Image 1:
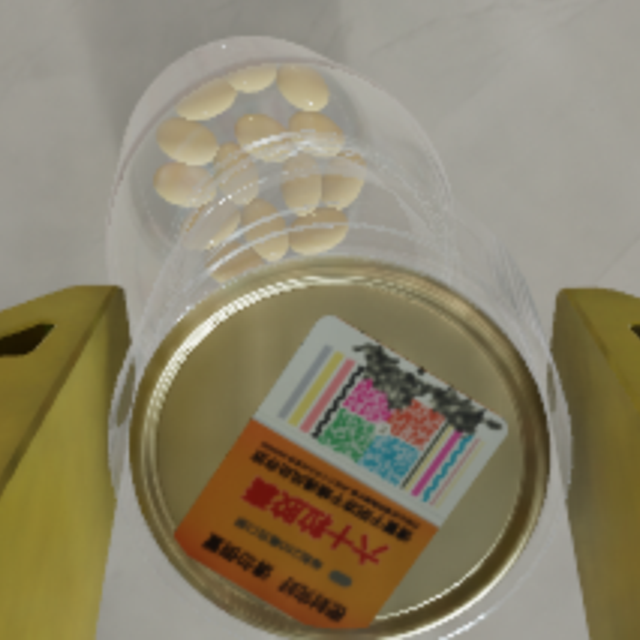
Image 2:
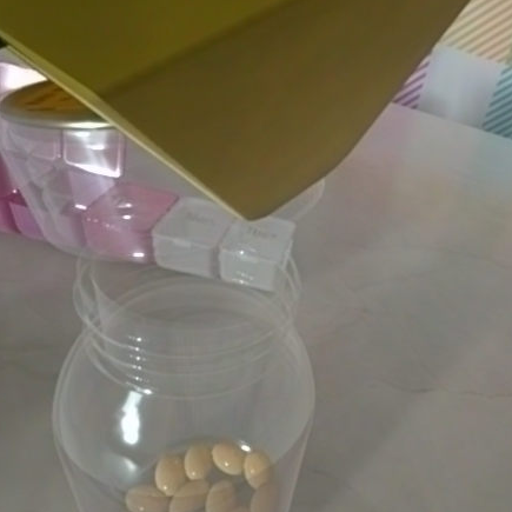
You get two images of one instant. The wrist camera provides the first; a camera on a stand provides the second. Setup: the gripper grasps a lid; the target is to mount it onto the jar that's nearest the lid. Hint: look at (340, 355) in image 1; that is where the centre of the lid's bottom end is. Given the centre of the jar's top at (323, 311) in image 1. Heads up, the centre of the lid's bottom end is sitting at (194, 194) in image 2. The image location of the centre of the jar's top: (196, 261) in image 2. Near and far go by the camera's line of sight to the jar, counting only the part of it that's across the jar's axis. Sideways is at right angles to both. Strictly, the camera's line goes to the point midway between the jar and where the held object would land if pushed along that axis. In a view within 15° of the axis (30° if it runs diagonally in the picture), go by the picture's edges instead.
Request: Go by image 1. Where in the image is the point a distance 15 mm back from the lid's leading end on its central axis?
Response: (337, 459)

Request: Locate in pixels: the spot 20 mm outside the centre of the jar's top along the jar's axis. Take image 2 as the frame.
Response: (195, 144)

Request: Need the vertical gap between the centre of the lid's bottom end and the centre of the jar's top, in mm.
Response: 12.3 mm

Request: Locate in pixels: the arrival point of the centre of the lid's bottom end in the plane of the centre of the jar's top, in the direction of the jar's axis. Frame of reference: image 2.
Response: (195, 260)

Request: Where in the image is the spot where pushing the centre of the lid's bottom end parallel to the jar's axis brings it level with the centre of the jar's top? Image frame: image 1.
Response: (320, 313)

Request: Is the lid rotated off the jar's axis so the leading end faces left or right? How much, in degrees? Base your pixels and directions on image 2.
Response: right, 15°

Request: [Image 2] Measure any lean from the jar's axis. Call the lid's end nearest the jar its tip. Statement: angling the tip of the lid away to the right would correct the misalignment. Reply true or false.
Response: false

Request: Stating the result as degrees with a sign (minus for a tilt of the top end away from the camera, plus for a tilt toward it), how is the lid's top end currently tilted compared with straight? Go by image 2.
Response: -6°
